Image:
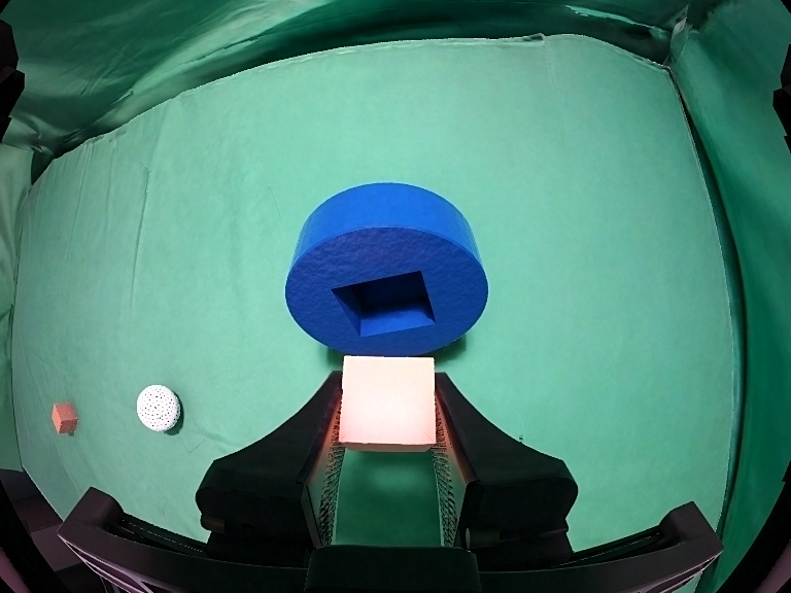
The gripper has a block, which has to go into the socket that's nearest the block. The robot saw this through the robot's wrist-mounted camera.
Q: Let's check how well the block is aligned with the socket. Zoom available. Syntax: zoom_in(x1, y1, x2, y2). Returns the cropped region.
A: zoom_in(220, 230, 490, 500)
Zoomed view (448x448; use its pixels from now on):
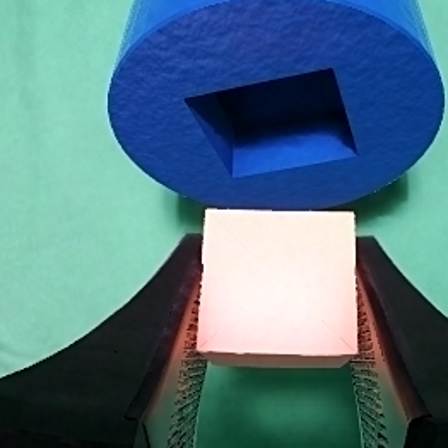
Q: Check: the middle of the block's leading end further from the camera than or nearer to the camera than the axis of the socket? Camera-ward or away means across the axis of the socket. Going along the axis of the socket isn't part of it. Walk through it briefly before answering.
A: Leading end at [279, 233], socket at [276, 129]
Gap along the axis ≈ 28.2 mm
Pushed straight in, it lands at [277, 137]
Its miss has a component of 7.9 px further from the camera
Scale that way ≈ 2.43 px/mm
Offset = 7.9 / 2.43 = 3.3 mm
So: further
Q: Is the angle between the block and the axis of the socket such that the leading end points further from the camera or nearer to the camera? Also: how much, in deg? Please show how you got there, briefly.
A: If it were straight, the block would be seen about 62° from end-on
It's seen about 71° from end-on
Its tail end leans 71 - 62 = 9° further from the camera, so its leading end points nearer to the camera
So: 9 deg nearer
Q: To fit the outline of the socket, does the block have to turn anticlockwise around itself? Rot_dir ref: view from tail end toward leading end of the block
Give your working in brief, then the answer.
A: Across its leading end, its midline runs from [212, 231] to [346, 234]
Matched to the socket, that would run from [217, 237] to [345, 228]
So it's rolled about 16° clockwise
So: yes
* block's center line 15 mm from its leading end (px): [278, 297]
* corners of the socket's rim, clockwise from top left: [183, 98], [332, 67], [358, 155], [232, 178]
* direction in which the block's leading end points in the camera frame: [0.01, -0.85, 0.52]
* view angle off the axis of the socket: 51 deg
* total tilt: 10 deg
